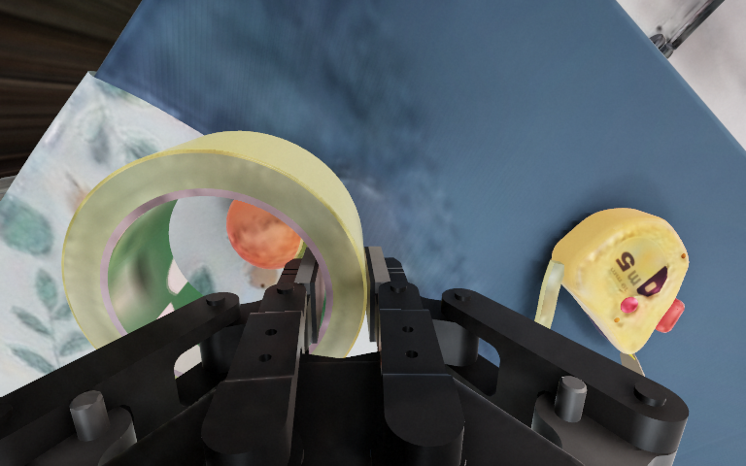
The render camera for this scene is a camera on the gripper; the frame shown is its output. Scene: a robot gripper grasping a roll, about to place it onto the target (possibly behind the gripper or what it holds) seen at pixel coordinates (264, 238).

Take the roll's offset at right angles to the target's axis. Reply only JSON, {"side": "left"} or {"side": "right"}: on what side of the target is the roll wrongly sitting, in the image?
{"side": "left"}
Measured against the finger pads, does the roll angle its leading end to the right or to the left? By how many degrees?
0°
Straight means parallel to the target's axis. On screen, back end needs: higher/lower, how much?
Higher, 4°
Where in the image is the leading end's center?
(251, 244)
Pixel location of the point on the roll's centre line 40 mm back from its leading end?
(226, 287)
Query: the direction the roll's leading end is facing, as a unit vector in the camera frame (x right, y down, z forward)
[-0.06, -0.37, 0.93]
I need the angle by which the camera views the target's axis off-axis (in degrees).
22°
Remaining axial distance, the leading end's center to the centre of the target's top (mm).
10 mm
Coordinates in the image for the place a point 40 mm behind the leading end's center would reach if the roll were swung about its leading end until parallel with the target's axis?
(225, 280)
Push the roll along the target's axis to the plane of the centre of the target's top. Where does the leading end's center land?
(256, 238)
